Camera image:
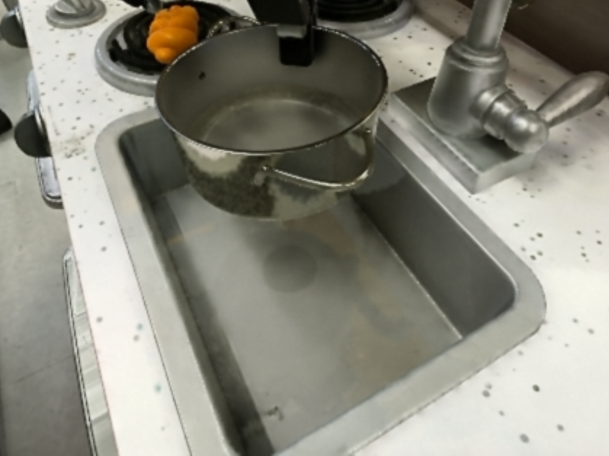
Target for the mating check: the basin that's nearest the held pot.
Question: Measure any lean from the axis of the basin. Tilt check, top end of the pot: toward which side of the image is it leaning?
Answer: Left
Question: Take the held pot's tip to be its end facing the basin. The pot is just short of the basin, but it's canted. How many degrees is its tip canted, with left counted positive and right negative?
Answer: -3°
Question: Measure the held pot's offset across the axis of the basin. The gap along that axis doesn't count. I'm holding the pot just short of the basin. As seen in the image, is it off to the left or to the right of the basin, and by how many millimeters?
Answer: To the left, 4.8 mm
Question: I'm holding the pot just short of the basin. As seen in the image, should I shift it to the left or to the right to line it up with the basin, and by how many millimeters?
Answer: To the right, 4.8 mm
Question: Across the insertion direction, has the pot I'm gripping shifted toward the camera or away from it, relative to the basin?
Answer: It has shifted away from the camera.
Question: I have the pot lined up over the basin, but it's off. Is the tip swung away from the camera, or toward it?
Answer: Toward the camera.
